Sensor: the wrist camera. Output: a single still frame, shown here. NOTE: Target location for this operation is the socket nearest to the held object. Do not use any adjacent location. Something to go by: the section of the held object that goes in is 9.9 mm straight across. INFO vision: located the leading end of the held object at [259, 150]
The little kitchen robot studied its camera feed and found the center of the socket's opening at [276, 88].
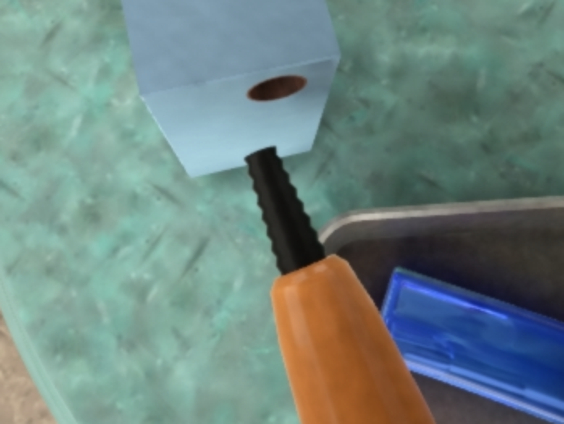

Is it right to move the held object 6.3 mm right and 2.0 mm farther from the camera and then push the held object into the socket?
No. Swing the held object's rear end 7° left and 4° closer to the camera, pivoting on its leading end. Then make that move, and guide it straight in.
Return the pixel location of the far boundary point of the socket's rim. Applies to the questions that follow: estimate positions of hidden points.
[278, 98]
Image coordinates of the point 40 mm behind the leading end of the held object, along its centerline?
[337, 352]
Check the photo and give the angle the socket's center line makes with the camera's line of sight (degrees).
69°
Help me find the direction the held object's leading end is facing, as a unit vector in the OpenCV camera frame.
[-0.37, -0.92, 0.15]
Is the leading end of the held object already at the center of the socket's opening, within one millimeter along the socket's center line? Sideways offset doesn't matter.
No
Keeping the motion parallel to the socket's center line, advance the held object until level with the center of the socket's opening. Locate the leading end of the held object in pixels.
[245, 92]
